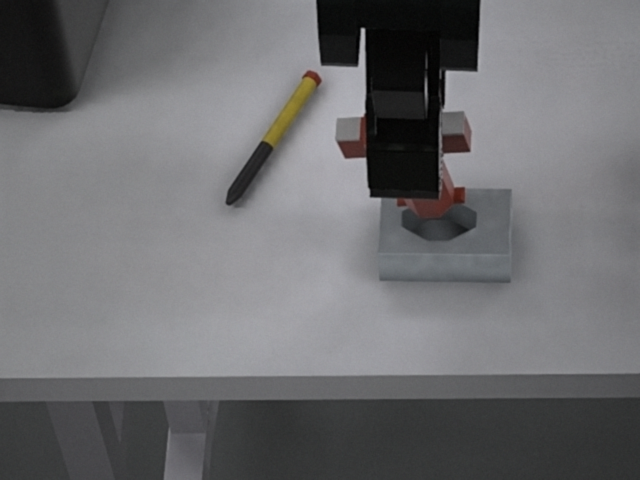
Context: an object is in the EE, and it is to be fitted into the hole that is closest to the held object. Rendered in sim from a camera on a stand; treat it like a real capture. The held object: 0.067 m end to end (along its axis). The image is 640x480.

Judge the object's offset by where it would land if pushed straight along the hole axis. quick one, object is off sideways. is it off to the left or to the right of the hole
to the left
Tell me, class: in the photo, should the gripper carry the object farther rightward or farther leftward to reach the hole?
It should carry it farther rightward.
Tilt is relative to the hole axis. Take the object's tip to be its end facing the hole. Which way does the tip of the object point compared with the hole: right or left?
Right
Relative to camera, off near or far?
Far
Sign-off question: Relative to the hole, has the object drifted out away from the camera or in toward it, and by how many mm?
Out away from the camera, 2.6 mm
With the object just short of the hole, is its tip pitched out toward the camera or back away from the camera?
Back away from the camera
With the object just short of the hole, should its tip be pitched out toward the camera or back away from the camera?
Out toward the camera
